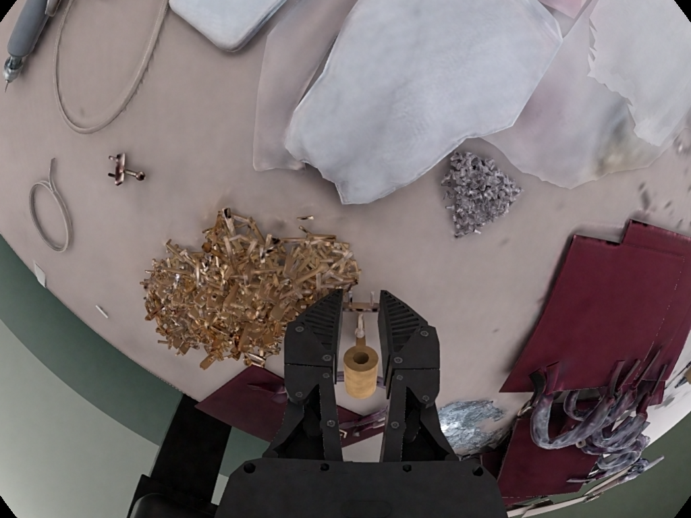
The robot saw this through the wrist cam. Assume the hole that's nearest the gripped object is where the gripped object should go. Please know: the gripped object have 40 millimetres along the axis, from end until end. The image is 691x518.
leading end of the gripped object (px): (360, 336)
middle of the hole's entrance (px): (361, 357)
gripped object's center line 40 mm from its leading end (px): (361, 291)
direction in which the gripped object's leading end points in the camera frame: [0.00, 0.90, 0.43]
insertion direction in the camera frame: [0.02, 0.85, 0.53]
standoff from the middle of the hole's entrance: 3.5 mm
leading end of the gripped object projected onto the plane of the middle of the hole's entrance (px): (359, 339)

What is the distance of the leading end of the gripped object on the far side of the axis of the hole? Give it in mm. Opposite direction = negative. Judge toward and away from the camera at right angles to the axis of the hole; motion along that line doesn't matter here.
+18.1

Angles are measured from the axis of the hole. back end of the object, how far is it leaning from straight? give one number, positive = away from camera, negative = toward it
+6.1°

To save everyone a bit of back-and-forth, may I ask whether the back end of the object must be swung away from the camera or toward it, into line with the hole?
Toward

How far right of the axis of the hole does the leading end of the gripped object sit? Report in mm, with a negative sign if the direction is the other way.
-1.0
